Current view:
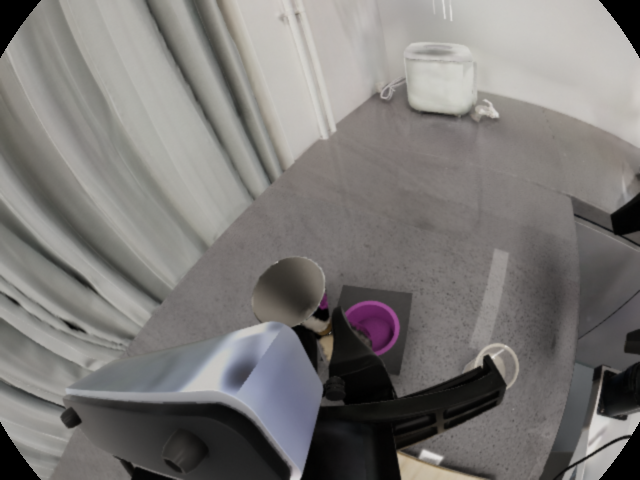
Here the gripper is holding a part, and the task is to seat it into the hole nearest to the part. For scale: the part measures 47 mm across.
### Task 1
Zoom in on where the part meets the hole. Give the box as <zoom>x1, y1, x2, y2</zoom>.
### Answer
<zoom>270, 240, 470, 440</zoom>
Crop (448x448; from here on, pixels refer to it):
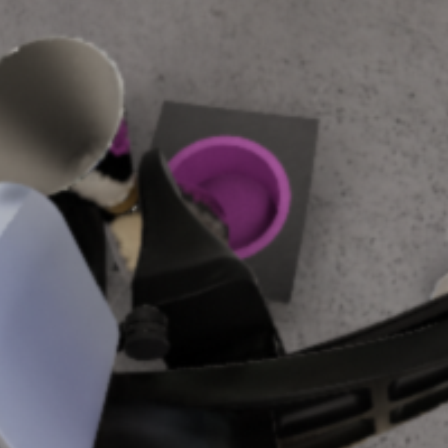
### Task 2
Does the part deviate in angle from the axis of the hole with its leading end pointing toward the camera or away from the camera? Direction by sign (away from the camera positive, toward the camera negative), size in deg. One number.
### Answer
0
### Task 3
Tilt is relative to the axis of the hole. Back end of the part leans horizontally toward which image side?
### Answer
Left
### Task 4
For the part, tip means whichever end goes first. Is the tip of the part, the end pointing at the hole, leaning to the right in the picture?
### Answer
Yes
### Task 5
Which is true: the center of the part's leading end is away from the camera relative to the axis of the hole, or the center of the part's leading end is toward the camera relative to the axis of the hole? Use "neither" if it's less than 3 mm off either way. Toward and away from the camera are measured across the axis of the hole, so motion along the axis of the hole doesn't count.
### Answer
toward
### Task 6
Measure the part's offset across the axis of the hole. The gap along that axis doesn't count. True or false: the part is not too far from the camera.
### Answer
True
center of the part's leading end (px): (169, 237)
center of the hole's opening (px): (221, 196)
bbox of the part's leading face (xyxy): [113, 181, 229, 295]
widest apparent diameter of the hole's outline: 117 px
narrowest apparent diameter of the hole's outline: 106 px
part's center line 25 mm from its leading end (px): (151, 221)
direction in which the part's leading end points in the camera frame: [0.35, 0.59, 0.73]
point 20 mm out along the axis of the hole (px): (218, 180)
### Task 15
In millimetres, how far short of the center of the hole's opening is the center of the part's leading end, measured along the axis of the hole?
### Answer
Unclear at this size: roughly 20 to 47 mm. A closer look would help.
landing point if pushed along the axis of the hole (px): (178, 253)
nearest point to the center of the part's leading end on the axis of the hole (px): (217, 175)
